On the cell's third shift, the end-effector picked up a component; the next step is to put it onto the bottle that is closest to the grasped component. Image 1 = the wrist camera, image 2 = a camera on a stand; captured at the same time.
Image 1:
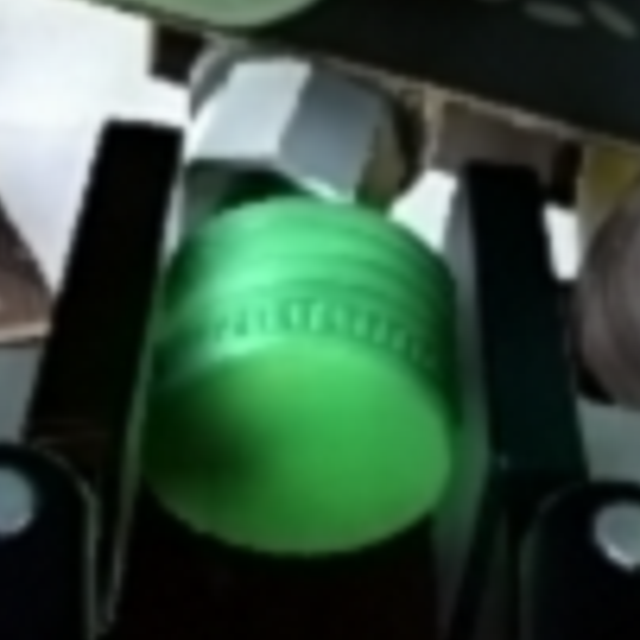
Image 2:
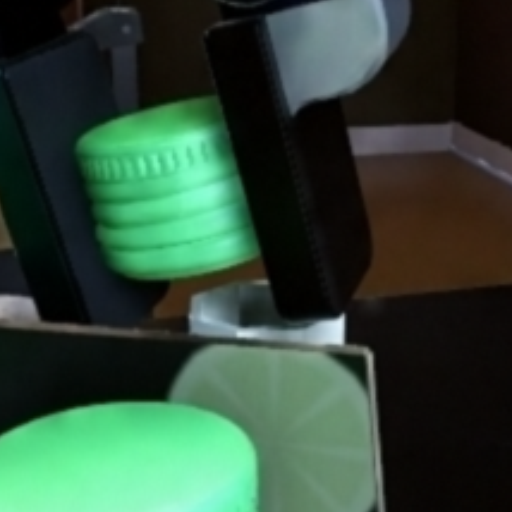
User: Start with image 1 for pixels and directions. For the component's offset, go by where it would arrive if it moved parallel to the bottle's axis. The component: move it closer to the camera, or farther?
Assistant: Farther
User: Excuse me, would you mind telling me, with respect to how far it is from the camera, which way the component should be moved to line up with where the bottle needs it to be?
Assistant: Farther from the camera
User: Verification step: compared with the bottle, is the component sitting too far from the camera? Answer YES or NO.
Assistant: NO
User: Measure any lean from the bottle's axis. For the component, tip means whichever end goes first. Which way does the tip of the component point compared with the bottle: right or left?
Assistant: Left
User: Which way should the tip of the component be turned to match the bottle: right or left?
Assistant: Right
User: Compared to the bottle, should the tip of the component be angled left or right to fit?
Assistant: Right.
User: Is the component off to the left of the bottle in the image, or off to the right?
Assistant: It's off to the right.
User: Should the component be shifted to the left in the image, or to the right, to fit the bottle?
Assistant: It should be shifted to the left.
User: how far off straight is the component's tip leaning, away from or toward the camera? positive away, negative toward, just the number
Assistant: +6°
